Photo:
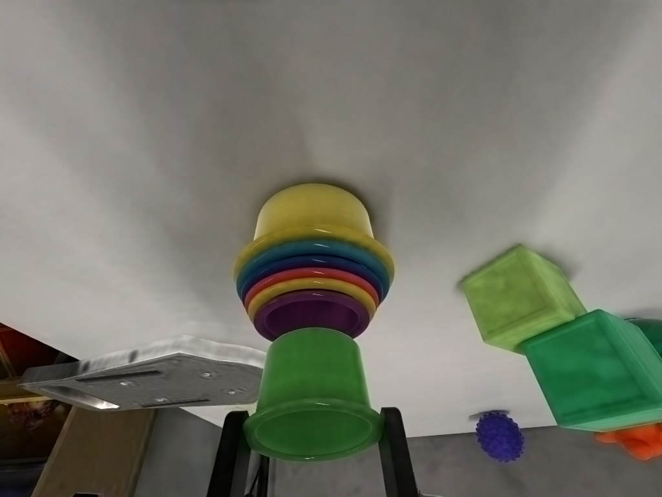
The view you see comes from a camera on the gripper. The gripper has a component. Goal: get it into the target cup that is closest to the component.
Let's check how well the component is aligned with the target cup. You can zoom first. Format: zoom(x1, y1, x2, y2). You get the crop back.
zoom(200, 227, 470, 497)
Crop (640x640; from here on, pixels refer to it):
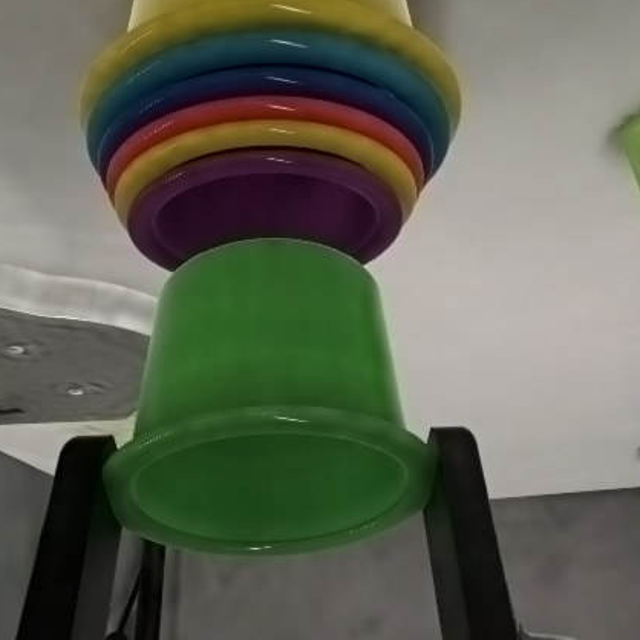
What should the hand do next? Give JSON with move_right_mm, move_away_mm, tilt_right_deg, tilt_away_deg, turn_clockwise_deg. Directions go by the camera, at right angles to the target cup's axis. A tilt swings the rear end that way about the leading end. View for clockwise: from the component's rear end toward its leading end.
{"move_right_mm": -0.6, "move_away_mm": 0.2, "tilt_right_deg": 0, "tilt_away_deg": 11, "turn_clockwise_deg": 0}
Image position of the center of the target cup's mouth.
(266, 235)
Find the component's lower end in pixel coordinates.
(270, 298)
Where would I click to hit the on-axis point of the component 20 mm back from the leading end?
(270, 397)
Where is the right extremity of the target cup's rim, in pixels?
(381, 232)
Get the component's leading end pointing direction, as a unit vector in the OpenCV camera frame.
[-0.05, -0.62, 0.78]
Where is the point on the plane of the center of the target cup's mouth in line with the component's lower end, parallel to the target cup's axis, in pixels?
(269, 234)
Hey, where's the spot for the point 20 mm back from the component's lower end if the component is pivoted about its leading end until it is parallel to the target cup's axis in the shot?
(271, 405)
